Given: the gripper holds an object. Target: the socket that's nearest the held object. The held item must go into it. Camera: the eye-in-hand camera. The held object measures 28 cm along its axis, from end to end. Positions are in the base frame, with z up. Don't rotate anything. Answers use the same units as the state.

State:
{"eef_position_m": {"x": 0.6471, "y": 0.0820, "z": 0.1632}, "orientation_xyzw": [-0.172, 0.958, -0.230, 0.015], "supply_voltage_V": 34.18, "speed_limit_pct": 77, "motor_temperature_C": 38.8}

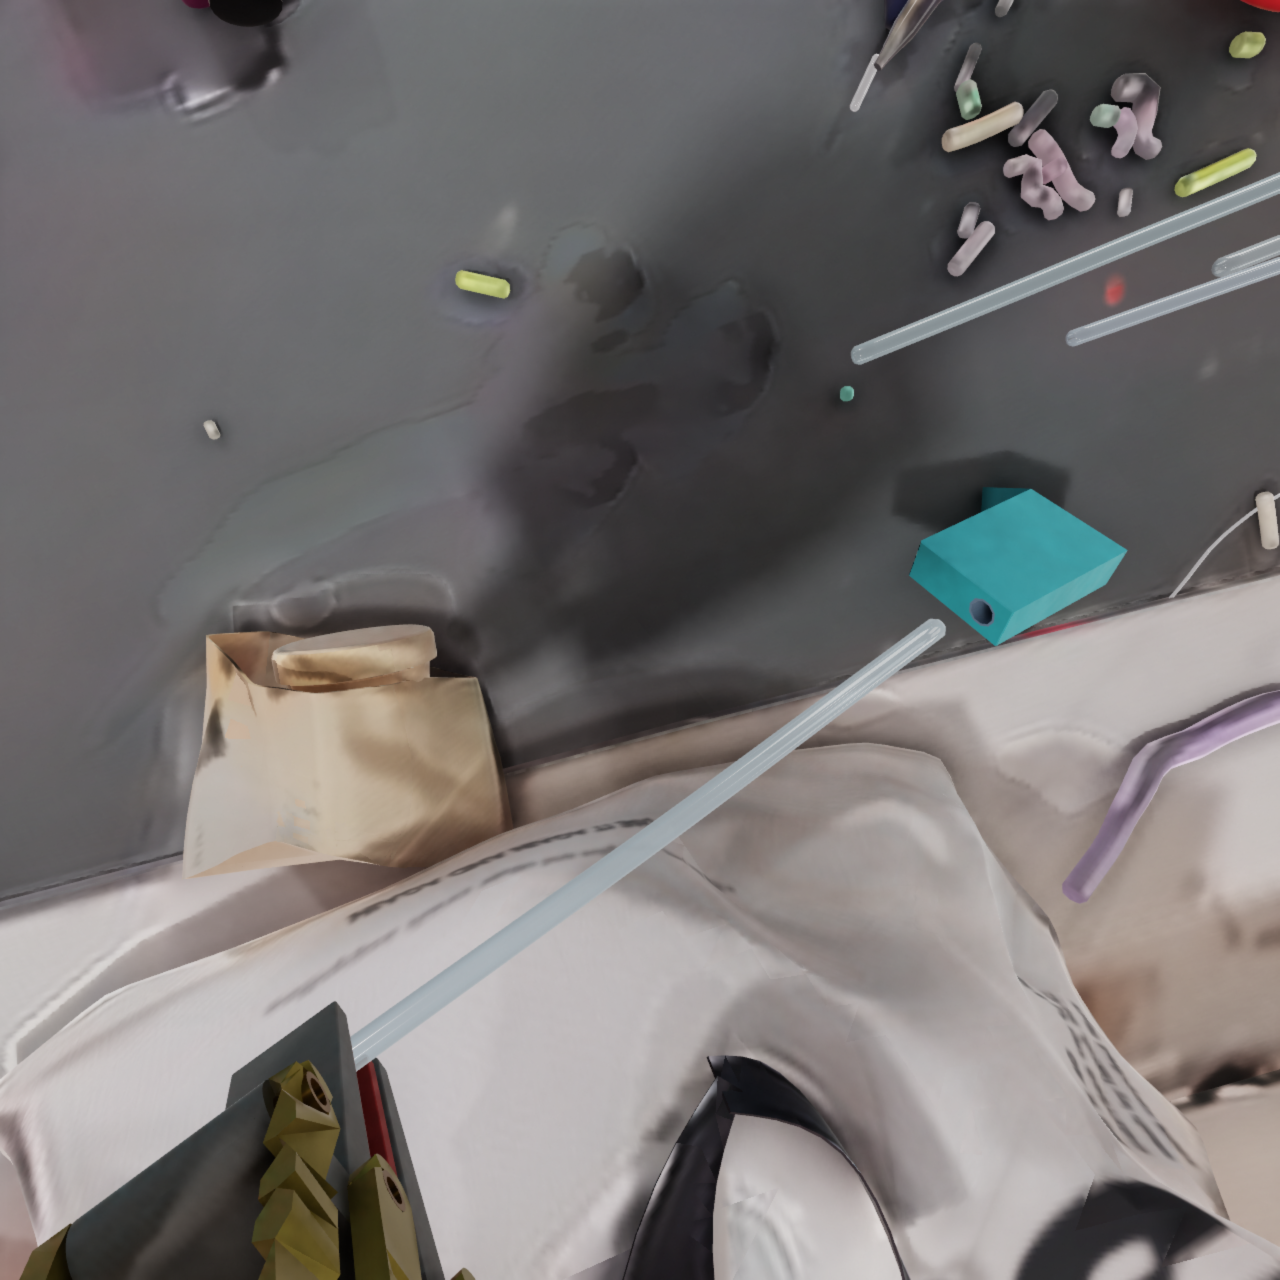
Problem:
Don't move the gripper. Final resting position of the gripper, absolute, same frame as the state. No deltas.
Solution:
{"x": 0.6471, "y": 0.0820, "z": 0.1632}
